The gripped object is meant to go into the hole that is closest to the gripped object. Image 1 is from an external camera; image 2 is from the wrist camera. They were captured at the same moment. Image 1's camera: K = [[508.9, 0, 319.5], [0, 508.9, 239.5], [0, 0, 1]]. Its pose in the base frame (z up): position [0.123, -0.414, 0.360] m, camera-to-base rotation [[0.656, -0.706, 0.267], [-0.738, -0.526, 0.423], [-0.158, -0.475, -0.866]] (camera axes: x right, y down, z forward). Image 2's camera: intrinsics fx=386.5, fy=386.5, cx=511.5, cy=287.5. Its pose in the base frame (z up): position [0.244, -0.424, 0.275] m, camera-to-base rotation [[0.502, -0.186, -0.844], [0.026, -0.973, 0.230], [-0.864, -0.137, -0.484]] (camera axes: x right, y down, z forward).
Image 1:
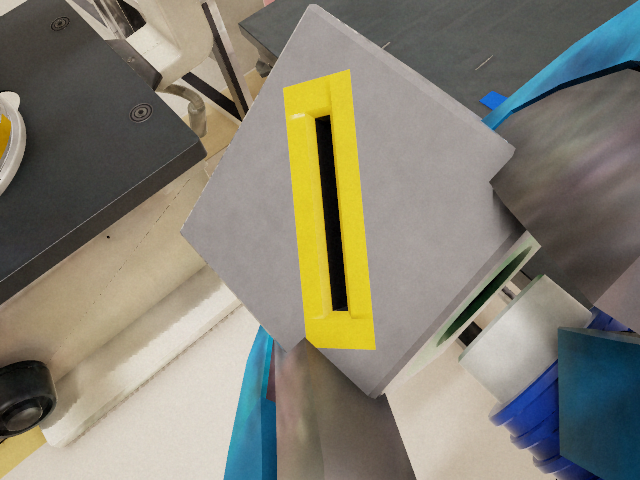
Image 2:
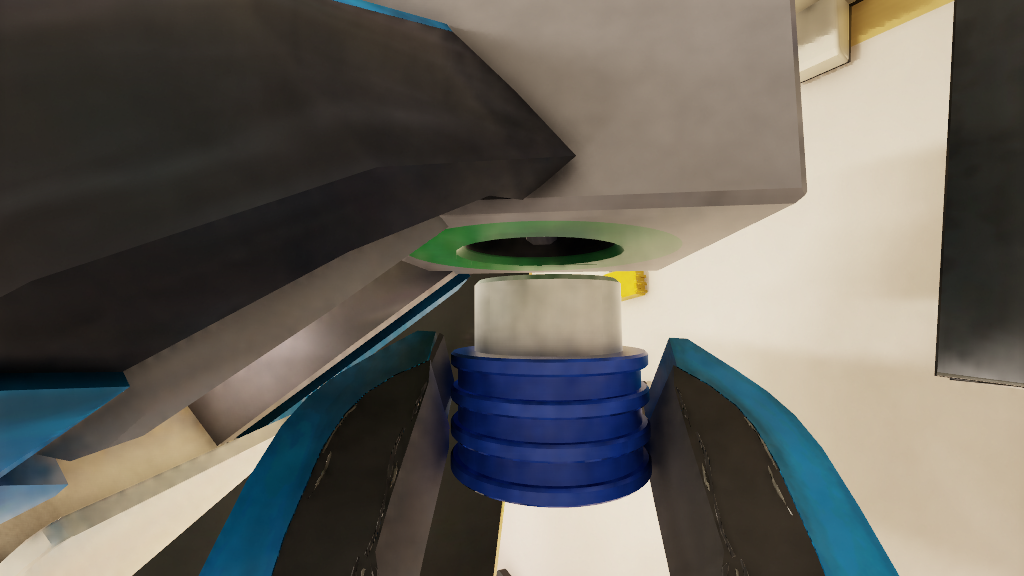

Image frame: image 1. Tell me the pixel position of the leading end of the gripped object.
[498, 316]
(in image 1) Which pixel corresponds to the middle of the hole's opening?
[483, 296]
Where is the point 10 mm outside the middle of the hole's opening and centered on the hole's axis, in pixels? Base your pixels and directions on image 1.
[513, 323]
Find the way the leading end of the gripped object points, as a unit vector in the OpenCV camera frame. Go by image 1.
[-0.67, -0.65, 0.36]
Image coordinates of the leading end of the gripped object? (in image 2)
[546, 281]
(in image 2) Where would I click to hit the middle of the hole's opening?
[538, 253]
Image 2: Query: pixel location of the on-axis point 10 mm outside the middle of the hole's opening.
[538, 298]
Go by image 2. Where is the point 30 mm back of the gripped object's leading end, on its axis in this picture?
[548, 418]
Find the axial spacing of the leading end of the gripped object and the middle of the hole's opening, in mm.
6.1 mm
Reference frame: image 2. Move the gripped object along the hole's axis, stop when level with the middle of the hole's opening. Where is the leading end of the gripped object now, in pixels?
[545, 254]
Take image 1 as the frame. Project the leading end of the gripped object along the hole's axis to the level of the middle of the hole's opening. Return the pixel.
[479, 300]
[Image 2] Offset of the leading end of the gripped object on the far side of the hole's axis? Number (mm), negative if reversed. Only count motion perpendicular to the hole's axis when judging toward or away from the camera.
1.8
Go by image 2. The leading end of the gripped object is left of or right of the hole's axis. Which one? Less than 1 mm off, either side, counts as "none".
right
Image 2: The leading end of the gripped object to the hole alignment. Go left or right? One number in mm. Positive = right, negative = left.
-1.7
